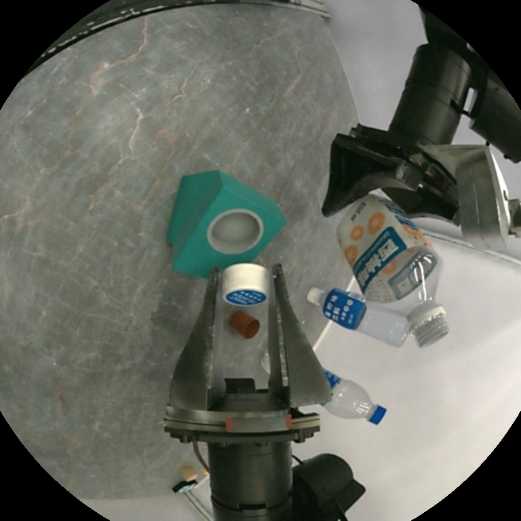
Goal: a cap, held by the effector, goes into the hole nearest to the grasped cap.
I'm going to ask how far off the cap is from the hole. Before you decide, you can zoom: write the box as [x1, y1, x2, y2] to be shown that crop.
[170, 180, 320, 330]
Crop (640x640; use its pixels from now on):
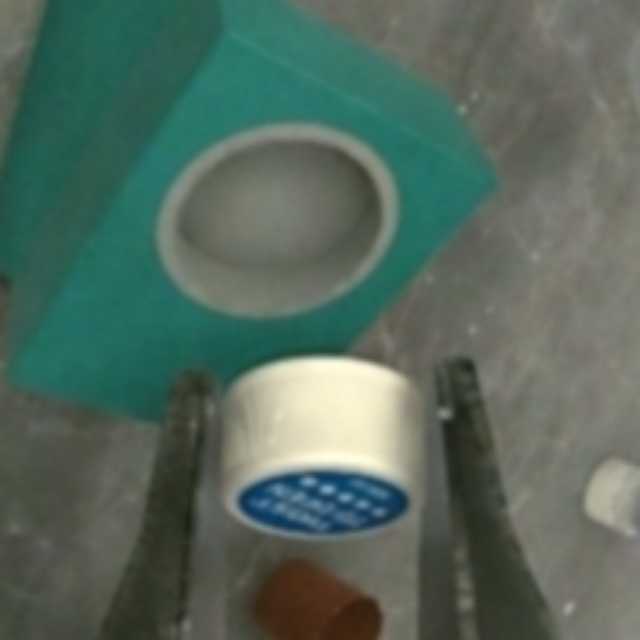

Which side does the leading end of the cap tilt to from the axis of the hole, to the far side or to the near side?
Near side

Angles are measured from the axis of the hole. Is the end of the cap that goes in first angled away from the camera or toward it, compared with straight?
toward

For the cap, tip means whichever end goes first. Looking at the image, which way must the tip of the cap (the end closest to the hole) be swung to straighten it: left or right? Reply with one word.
left

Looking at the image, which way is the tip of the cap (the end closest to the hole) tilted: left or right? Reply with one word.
right

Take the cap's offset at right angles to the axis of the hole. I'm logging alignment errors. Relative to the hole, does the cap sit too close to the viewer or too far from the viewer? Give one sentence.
It sits too far from the viewer.

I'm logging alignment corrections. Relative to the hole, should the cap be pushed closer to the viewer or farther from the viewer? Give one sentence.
It should be pushed closer to the viewer.

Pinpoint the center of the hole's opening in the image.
[279, 228]

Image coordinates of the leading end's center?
[323, 410]

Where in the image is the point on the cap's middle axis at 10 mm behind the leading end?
[323, 470]

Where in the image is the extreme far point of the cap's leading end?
[339, 453]

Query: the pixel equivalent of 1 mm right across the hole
6.3
